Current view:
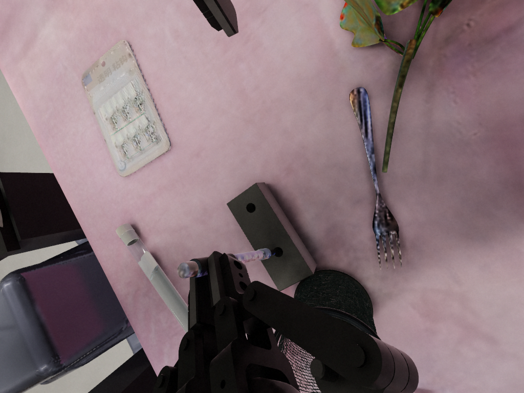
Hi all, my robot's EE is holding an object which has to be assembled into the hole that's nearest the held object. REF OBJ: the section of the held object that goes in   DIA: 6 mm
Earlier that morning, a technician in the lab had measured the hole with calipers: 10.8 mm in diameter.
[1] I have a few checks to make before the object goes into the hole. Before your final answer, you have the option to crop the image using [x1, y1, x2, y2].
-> [220, 210, 320, 310]
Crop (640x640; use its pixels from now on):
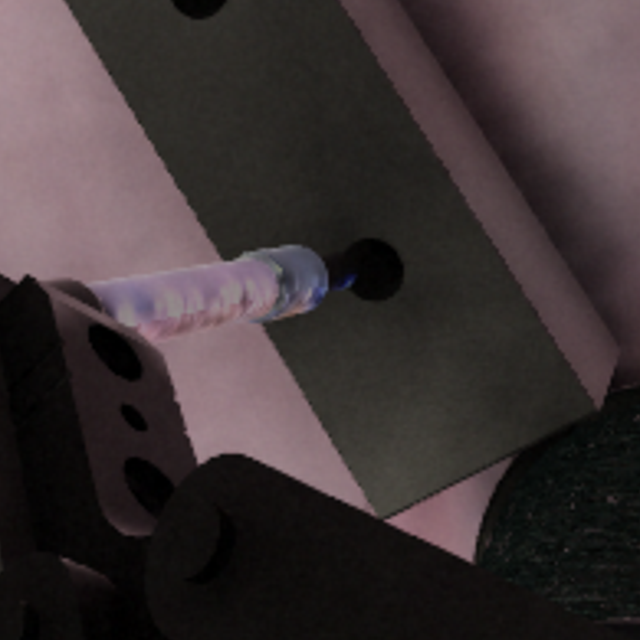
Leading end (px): [342, 269]
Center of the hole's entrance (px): [372, 270]
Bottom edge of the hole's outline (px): [372, 302]
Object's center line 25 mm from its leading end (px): [285, 281]
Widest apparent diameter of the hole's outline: 67 px
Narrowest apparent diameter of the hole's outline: 60 px
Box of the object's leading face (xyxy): [325, 251, 359, 288]
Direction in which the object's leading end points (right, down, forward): [0.39, 0.14, 0.91]
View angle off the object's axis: 20 degrees
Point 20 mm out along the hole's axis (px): [337, 307]
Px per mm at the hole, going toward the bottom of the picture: 5.9
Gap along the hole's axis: 2 mm
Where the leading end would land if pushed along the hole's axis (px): [345, 266]
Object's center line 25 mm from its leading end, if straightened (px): [294, 316]
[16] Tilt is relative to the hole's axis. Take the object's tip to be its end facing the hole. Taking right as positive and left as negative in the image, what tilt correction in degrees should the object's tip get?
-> -4°
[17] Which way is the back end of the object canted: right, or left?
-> It's canted left.
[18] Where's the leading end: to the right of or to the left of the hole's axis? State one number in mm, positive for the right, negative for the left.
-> -5
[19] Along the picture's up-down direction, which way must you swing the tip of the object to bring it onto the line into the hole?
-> Upward
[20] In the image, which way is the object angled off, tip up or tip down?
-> Tip down
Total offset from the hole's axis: 5 mm
